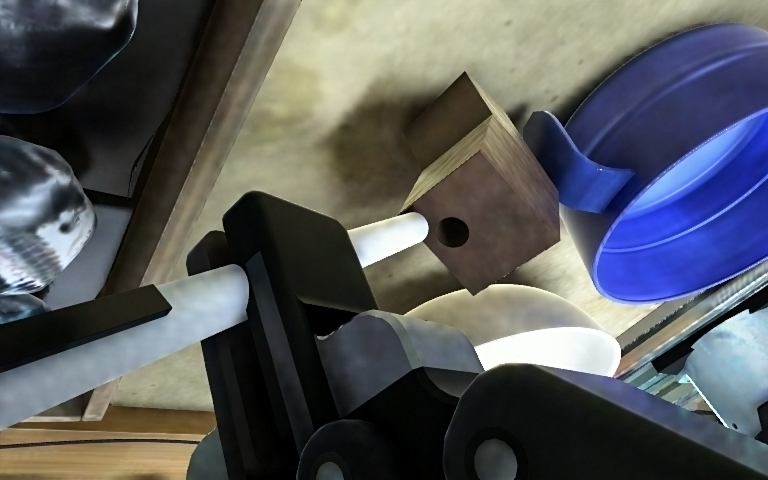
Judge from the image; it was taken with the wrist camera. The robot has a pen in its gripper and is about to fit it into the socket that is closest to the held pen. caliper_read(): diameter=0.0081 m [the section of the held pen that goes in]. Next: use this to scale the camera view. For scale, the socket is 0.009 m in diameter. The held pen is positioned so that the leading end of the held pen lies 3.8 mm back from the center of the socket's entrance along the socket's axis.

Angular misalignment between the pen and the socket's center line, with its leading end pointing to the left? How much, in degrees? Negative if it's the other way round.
-13
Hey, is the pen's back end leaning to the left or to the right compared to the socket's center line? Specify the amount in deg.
13° left
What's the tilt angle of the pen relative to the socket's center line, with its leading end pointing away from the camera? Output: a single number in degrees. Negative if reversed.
+14
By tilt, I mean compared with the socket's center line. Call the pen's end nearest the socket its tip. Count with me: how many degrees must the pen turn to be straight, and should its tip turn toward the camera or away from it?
14 degrees, toward the camera.
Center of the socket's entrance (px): (452, 232)
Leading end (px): (415, 227)
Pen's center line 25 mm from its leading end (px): (378, 240)
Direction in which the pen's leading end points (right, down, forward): [0.38, -0.14, 0.91]
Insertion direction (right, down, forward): [0.25, -0.45, 0.86]
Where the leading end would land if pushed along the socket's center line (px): (418, 221)
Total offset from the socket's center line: 10 mm
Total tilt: 19°
